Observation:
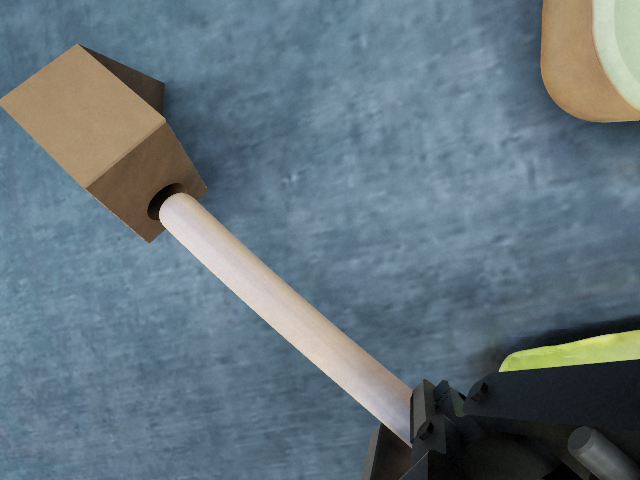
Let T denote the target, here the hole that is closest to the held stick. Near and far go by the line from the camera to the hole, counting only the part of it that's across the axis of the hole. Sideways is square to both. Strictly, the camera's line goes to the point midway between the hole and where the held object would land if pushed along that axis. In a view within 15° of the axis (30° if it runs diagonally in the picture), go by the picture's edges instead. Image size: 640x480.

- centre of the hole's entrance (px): (167, 201)
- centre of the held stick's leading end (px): (169, 203)
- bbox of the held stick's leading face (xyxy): [155, 190, 182, 216]
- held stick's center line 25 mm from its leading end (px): (217, 246)
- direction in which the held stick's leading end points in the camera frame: [-0.75, -0.65, 0.12]
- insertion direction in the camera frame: [-0.74, -0.62, 0.27]
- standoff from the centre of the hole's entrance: 1 mm
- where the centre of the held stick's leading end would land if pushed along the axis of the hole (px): (167, 201)
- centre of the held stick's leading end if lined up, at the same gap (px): (169, 204)
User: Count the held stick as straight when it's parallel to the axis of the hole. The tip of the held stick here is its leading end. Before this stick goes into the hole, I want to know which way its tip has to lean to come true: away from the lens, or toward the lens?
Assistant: Away from the lens
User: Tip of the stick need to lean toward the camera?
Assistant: No
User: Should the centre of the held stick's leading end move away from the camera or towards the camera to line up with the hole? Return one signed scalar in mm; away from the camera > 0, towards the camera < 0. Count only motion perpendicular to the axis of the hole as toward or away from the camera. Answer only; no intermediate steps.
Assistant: 0
